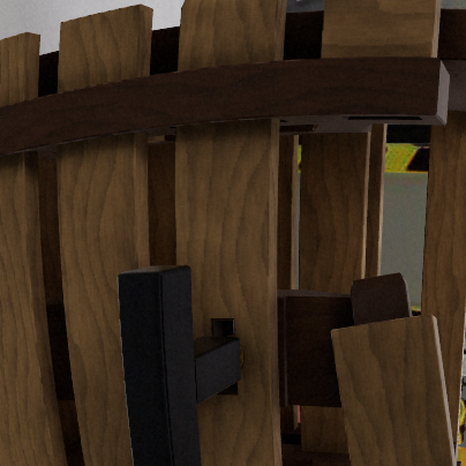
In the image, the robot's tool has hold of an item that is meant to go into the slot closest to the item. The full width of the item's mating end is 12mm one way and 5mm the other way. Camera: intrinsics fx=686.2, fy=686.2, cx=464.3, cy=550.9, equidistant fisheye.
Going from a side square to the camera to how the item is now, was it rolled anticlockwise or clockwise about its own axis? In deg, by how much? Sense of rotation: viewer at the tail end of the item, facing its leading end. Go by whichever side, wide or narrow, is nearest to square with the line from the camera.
9° anticlockwise

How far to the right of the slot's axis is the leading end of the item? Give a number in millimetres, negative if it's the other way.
+1

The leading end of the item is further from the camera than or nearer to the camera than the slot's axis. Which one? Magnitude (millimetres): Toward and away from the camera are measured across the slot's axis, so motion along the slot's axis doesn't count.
Can't tell exactly from this view: somewhere between 1 mm nearer and 10 mm further. I'd look again from closer, or from another side.

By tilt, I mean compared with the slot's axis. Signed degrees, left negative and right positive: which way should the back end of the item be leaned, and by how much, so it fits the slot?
-9°

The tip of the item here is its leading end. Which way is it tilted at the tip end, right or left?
left

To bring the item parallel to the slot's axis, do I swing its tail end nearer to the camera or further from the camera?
further

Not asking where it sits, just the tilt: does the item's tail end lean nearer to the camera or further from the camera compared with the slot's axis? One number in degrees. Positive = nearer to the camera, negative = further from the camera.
+15

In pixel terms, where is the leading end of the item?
(377, 276)

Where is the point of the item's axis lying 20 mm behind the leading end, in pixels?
(390, 366)

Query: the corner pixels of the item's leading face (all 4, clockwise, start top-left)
(350, 280), (402, 271), (404, 273), (354, 282)

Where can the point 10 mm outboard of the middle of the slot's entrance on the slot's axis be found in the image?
(379, 164)

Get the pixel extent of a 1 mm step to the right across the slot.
5.0

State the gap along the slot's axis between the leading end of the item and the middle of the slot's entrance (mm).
35

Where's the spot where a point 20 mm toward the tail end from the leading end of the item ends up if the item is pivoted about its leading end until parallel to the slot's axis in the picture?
(375, 364)

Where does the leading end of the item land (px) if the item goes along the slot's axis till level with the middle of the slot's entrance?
(385, 120)
